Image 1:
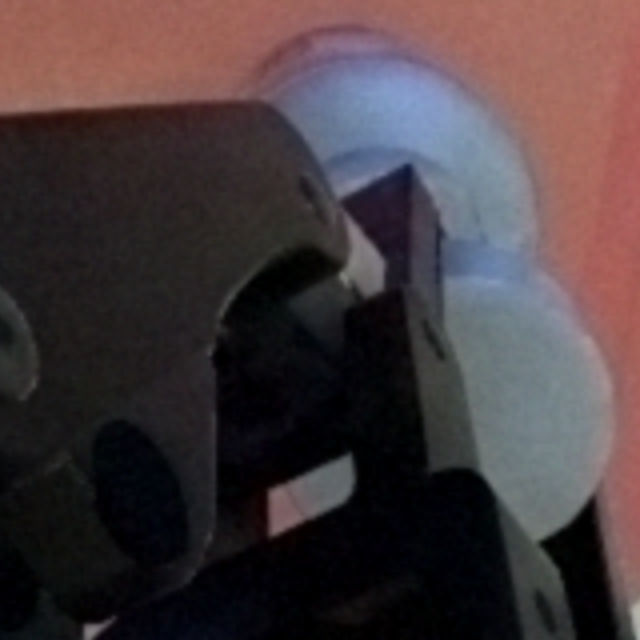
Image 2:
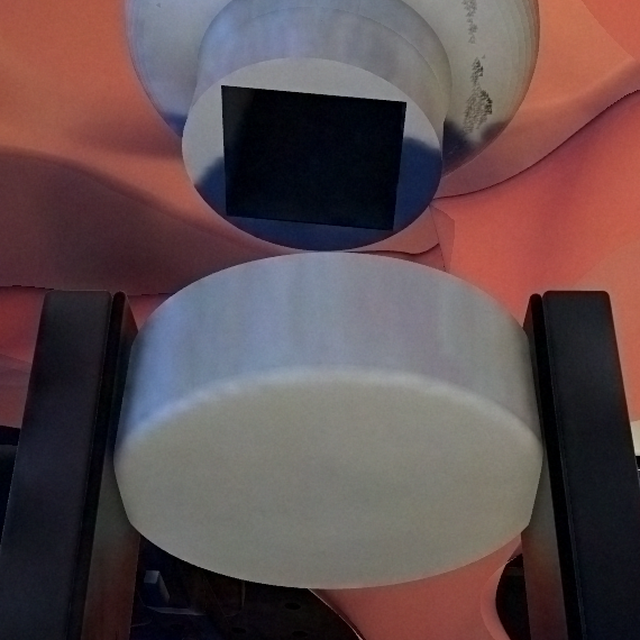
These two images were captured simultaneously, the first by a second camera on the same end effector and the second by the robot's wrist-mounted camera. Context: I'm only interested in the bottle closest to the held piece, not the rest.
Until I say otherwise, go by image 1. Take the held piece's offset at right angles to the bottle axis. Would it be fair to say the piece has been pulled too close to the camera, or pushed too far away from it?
pushed
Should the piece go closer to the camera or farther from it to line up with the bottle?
Closer
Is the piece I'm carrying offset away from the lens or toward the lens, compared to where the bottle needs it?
It's offset away from the lens.
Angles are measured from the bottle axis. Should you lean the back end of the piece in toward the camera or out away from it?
toward
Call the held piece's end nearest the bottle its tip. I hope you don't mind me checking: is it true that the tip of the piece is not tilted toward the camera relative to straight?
No
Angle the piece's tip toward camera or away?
away
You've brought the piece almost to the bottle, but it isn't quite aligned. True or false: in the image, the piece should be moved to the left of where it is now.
True
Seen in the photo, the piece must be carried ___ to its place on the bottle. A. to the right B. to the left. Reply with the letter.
B
